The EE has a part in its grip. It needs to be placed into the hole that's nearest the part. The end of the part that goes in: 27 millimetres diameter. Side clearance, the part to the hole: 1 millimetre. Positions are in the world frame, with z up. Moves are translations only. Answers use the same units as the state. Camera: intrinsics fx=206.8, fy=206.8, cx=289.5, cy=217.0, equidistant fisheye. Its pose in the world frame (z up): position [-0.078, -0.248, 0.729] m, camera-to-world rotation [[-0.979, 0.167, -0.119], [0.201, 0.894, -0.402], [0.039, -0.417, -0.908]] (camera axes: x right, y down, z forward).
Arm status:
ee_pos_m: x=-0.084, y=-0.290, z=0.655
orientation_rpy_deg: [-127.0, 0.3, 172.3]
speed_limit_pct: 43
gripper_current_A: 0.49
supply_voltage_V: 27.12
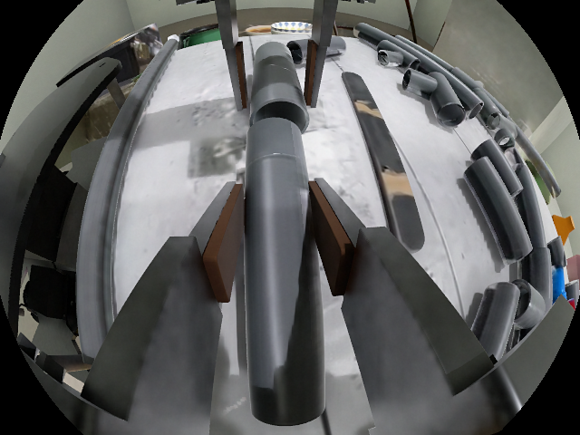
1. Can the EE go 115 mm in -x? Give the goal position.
x=-0.199, y=-0.290, z=0.655

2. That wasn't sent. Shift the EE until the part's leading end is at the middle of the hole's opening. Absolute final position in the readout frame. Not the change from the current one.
x=-0.089, y=-0.305, z=0.652

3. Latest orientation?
[-127.0, 0.3, 172.3]
